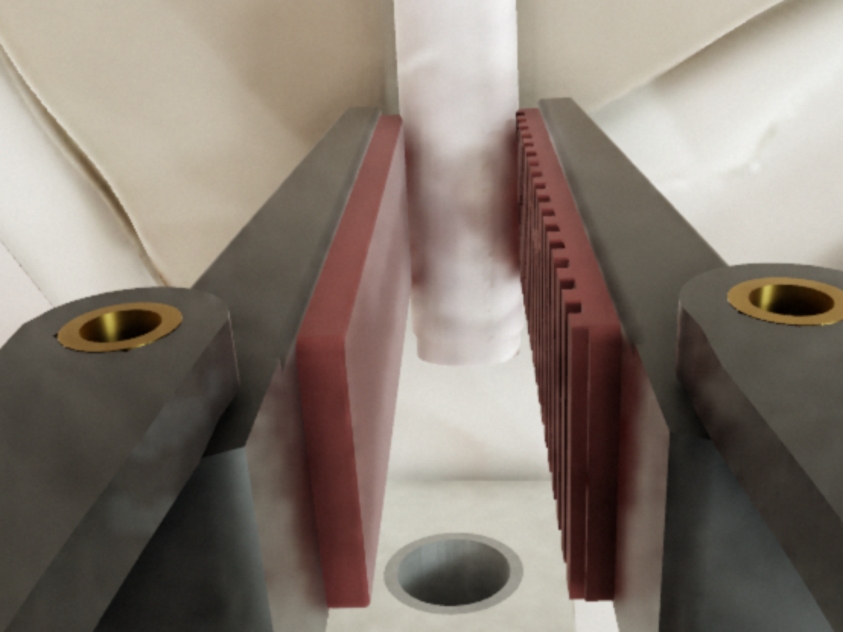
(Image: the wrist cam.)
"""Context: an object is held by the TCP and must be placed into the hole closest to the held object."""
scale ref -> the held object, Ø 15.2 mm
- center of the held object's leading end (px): (468, 353)
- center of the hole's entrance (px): (453, 570)
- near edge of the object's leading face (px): (470, 367)
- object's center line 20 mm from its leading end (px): (462, 205)
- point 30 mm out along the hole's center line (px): (445, 385)
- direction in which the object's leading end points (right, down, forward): [0.04, 0.97, 0.23]
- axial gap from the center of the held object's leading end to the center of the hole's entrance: 35 mm
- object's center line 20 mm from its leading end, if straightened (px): (463, 208)
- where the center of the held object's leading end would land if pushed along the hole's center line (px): (476, 571)

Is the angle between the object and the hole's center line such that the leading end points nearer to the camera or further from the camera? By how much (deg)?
6° nearer

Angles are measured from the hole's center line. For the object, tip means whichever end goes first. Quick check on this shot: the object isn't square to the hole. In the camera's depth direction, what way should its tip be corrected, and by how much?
Away from the camera, 6°
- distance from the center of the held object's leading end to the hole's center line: 3 mm
